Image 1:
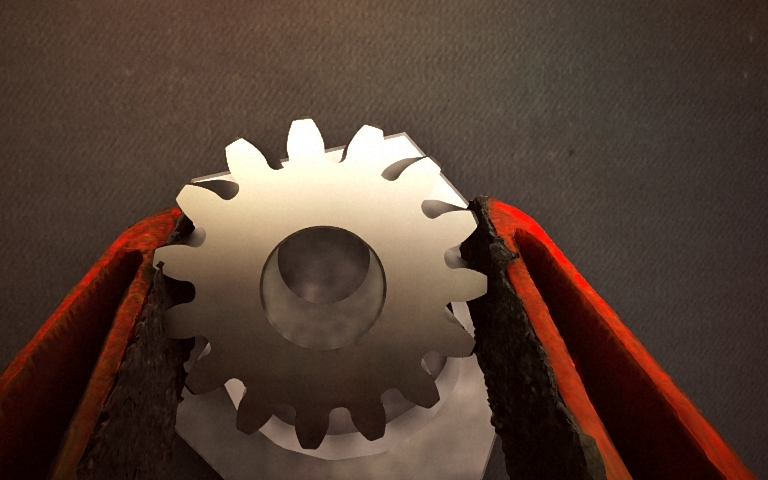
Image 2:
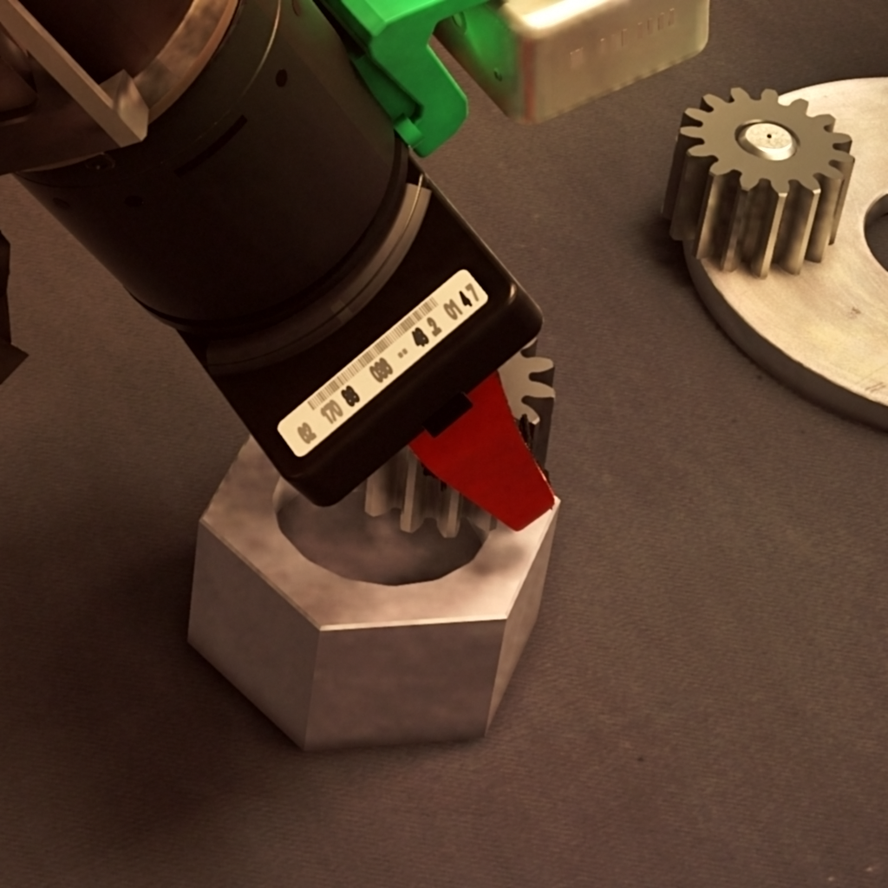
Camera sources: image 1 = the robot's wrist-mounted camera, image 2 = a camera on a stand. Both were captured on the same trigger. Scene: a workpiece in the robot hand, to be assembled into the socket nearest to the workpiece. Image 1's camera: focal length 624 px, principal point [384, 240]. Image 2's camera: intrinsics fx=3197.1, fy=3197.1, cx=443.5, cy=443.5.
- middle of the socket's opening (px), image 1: [341, 336]
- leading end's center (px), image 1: [324, 258]
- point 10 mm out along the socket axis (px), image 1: [342, 350]
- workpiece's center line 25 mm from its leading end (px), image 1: [323, 288]
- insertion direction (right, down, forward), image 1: [-0.08, -0.07, 0.99]
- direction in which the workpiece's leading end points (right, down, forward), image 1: [-0.09, -0.12, 0.99]
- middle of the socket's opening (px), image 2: [382, 508]
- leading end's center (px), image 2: [439, 463]
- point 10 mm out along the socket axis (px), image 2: [387, 471]
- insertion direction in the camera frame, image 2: [-0.12, 0.74, 0.66]
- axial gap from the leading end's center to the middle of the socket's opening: 4.9 mm
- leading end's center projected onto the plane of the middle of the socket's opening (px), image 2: [436, 481]
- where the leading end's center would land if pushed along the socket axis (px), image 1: [324, 255]

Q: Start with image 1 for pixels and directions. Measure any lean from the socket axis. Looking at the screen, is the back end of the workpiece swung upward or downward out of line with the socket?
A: downward

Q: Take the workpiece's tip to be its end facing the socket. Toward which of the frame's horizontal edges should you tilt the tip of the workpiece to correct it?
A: Toward the bottom edge

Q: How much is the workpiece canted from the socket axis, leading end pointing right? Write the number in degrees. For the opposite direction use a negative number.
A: -0.6

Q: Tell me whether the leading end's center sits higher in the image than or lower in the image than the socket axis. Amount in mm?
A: higher, 14.2 mm

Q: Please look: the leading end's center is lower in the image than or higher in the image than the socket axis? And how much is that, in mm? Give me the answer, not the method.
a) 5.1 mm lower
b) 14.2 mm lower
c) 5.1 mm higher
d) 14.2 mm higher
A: d
